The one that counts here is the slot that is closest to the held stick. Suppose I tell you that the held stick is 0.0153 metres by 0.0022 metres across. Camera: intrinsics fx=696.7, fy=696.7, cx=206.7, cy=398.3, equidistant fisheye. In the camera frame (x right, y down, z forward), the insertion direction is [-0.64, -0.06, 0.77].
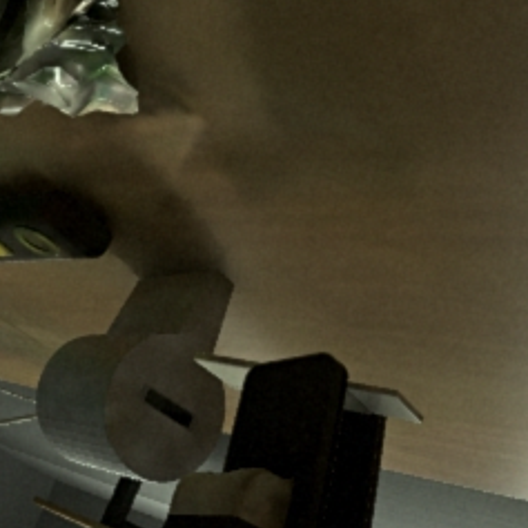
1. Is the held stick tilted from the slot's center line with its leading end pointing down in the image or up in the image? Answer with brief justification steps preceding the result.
Leading end at (213, 369)
50 mm back along its center line: (386, 403)
If it were straight, that would be at (385, 377)
The difference has a component of 25.3 px down in the image
At about 5.29 px/mm, that's 25.3 / 5.29 = 4.8 mm
Its tail end leans asin(4.8 / 50) = 6° that way, so its leading end points up in the image
Answer: up

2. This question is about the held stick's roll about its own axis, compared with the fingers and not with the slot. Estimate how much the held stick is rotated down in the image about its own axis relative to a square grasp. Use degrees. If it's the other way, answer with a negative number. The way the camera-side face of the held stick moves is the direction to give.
1

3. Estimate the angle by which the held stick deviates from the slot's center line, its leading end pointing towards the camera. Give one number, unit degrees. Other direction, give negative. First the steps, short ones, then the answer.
If it were straight, the held stick would be seen about 40° from end-on
It's seen about 42° from end-on
Its tail end leans 42 - 40 = 2° away from the camera, so its leading end points towards the camera
Answer: 2

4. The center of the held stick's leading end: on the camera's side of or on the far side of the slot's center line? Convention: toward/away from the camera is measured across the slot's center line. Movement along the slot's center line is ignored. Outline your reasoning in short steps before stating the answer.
Leading end at (213, 369), slot at (169, 408)
Gap along the axis ≈ 25.2 mm
Pushed straight in, it lands at (153, 367)
Its miss has a component of 19.3 px towards the camera
Scale that way ≈ 2.99 px/mm
Offset = 19.3 / 2.99 = 6.5 mm
Answer: camera's side
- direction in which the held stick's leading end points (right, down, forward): [-0.65, -0.16, 0.75]
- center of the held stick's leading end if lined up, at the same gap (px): (230, 415)
